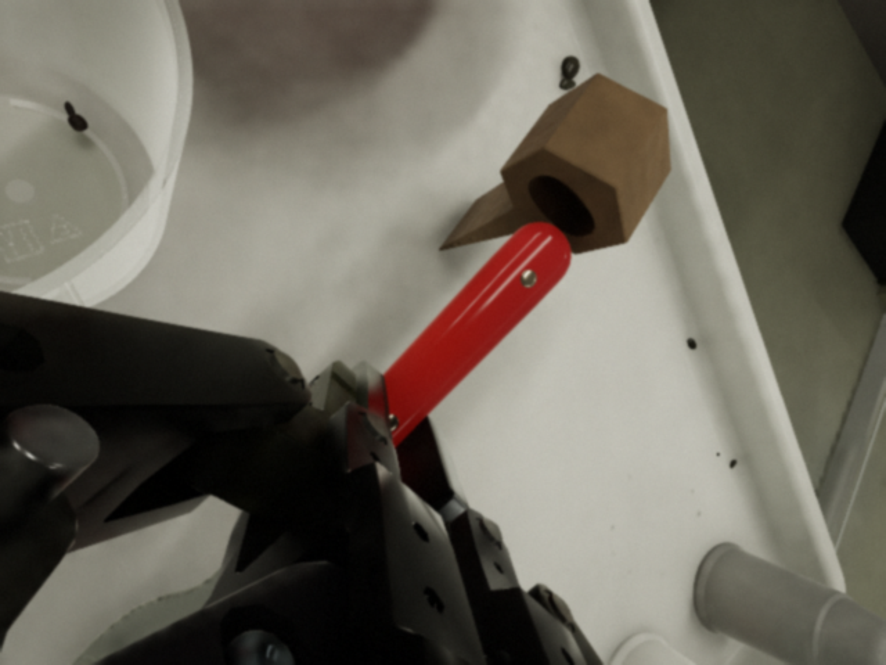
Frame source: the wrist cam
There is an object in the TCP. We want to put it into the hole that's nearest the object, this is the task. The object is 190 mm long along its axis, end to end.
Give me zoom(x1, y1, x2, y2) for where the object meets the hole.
zoom(360, 70, 740, 450)
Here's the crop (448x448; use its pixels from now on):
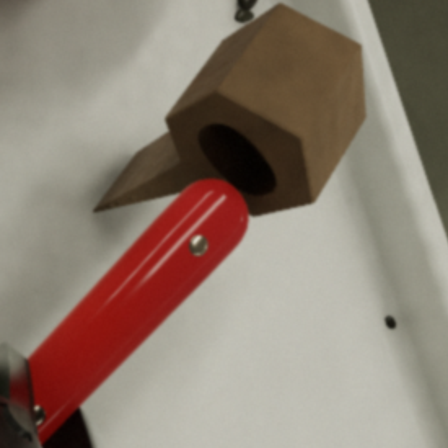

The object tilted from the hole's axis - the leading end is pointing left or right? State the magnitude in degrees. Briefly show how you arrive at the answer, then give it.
Leading end at [235, 192]
50 mm back along its center line: [81, 353]
If it were straight, that would be at [115, 374]
The difference has a component of 41.1 px left
At about 4.84 px/mm, that's 41.1 / 4.84 = 8.5 mm
Its tail end leans asin(8.5 / 50) = 10° that way, so its leading end points right
=> Right, 10°

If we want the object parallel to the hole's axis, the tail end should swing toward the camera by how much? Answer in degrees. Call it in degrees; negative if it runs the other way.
9

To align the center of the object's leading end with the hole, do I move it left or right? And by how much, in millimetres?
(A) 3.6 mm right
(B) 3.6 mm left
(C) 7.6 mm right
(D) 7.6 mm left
B

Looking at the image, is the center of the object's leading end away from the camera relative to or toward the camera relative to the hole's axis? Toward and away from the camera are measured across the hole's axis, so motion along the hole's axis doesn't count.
Away

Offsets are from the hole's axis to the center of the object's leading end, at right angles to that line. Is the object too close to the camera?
No.
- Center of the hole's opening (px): [236, 161]
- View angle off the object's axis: 66°
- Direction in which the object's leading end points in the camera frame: [0.69, -0.71, 0.12]
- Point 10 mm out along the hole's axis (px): [214, 194]
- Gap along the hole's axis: 3.3 mm
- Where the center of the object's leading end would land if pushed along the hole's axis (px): [242, 181]
